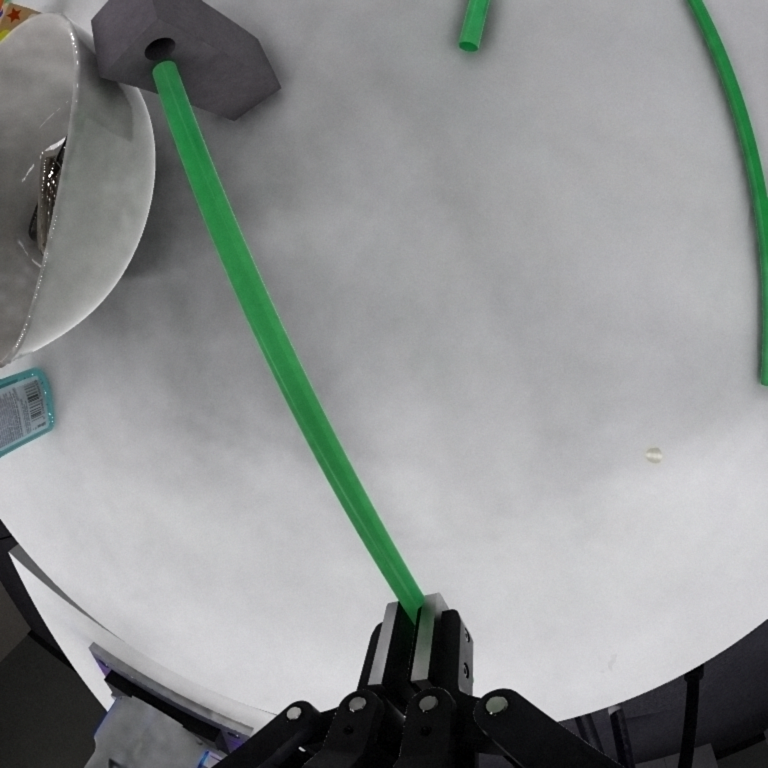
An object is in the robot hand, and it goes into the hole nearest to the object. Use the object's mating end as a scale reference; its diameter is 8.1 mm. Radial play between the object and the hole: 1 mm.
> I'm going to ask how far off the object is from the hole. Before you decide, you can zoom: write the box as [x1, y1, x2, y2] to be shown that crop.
[100, 10, 220, 130]
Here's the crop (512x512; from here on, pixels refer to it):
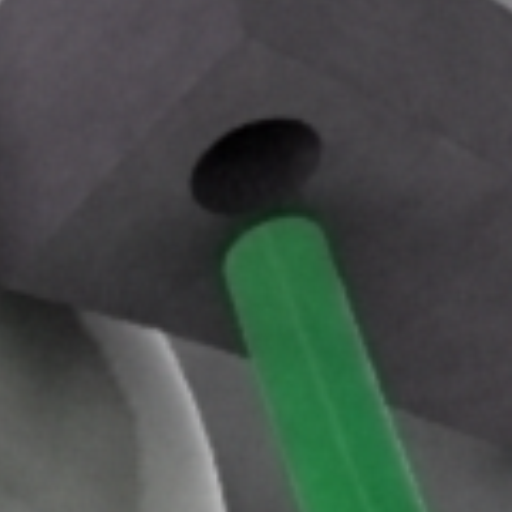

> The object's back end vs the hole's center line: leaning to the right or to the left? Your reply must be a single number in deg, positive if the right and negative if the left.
1

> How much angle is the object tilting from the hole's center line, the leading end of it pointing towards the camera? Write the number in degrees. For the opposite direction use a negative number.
-2

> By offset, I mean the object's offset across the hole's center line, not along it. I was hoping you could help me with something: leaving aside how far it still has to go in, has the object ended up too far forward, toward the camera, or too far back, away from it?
back

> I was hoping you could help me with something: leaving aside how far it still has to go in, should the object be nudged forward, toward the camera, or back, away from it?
forward

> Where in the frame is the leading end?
(274, 254)

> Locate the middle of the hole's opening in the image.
(256, 167)

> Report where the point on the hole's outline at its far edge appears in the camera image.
(268, 208)

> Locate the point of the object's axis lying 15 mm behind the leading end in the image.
(316, 376)

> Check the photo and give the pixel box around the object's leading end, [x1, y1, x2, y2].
[224, 216, 323, 291]

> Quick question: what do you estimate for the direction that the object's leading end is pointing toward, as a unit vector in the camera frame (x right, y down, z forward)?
[-0.42, -0.89, -0.17]

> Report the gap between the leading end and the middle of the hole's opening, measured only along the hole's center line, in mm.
2

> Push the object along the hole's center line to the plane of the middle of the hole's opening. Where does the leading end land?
(269, 238)
